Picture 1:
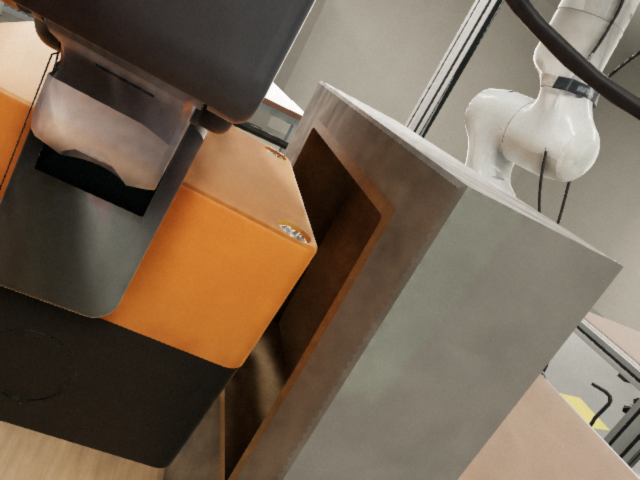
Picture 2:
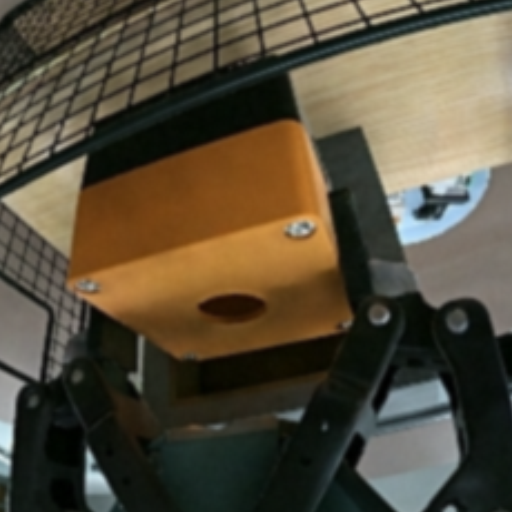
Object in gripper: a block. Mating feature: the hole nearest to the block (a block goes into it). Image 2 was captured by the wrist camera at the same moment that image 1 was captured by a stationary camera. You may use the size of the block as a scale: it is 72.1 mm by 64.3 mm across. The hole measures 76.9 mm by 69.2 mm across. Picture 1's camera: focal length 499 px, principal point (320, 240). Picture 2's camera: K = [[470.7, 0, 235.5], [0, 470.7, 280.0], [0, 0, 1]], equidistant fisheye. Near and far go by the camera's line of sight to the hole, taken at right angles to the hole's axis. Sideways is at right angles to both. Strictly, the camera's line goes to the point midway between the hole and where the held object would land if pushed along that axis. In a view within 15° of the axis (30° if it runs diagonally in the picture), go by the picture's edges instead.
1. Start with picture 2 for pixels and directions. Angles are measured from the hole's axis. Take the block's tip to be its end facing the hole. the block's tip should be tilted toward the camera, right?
yes
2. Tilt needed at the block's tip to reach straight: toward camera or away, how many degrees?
Toward, 5°
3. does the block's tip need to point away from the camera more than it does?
no
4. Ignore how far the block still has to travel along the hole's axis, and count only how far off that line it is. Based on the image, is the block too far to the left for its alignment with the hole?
No
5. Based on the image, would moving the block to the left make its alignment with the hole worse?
No
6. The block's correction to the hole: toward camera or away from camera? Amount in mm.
Toward camera, 7.4 mm.
